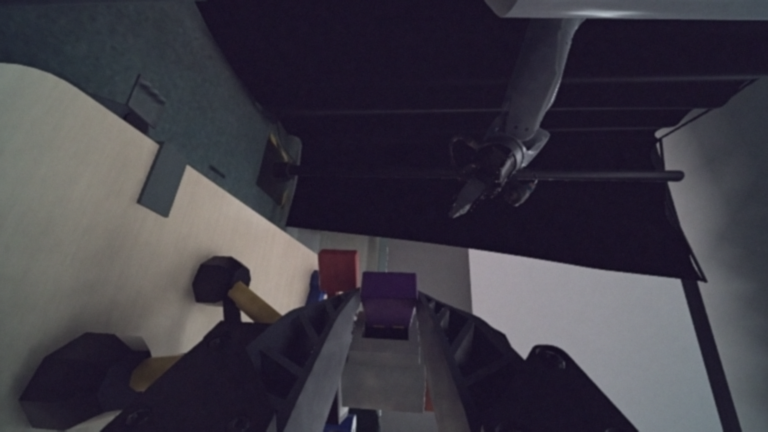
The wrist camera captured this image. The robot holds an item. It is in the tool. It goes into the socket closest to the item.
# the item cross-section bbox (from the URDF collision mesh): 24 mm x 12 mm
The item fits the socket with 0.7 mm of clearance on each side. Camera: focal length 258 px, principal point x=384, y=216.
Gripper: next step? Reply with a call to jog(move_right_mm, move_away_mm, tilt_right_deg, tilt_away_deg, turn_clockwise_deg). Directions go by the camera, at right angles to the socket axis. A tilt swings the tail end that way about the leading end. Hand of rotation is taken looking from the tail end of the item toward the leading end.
jog(-1.8, -5.5, 0, 37, 2)
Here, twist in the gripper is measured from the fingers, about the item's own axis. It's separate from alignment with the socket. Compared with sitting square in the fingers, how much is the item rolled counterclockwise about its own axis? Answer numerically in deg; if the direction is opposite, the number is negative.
1
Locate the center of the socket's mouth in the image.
x=385, y=330
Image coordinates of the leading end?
x=389, y=316
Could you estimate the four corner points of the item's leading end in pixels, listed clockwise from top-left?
x=368, y=305, x=409, y=307, x=410, y=328, x=367, y=327
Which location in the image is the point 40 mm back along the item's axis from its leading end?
x=389, y=292
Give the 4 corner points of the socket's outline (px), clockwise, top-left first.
x=364, y=321, x=408, y=323, x=408, y=340, x=361, y=337
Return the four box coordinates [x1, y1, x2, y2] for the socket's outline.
[361, 321, 408, 340]
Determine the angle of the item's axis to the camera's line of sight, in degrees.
15°
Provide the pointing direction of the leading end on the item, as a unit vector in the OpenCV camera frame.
[0.02, 0.59, 0.80]
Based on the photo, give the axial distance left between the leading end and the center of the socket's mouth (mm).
5 mm
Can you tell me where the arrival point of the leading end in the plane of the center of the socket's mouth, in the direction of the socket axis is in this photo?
x=388, y=323
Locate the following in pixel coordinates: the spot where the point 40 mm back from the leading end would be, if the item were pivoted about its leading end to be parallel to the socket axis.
x=389, y=252
